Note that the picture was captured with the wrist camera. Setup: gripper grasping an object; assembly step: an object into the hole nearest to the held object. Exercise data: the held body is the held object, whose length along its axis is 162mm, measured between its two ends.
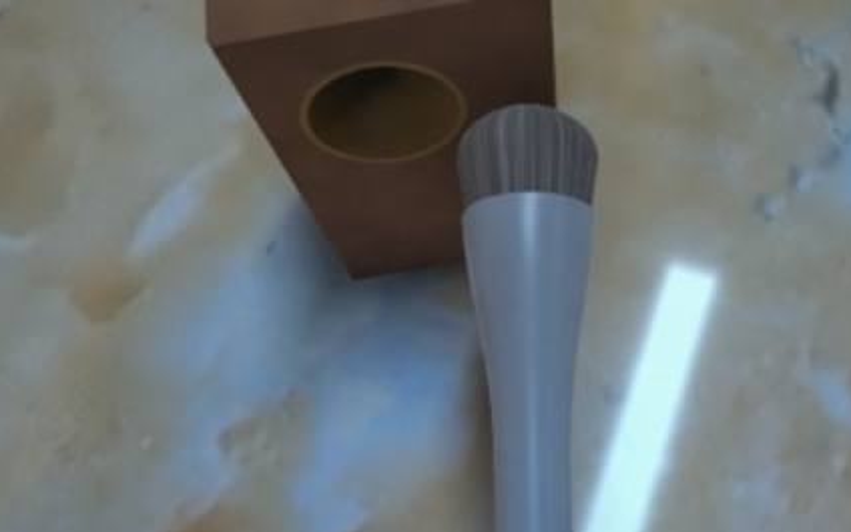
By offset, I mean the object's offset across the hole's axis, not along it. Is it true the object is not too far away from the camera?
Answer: Yes
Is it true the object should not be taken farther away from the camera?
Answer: No
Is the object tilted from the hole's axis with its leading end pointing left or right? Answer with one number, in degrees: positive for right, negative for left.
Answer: 8
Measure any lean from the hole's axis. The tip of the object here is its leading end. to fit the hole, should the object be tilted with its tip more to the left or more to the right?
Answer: left
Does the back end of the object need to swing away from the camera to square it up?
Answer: No
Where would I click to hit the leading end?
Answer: (527, 115)
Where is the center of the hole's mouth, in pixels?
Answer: (384, 116)
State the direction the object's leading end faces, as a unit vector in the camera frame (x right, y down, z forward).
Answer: [-0.02, -0.99, 0.16]
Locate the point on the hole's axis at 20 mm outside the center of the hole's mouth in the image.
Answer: (400, 252)
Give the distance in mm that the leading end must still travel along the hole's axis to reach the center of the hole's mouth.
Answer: 6 mm
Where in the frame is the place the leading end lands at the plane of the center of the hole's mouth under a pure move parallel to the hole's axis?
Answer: (520, 79)
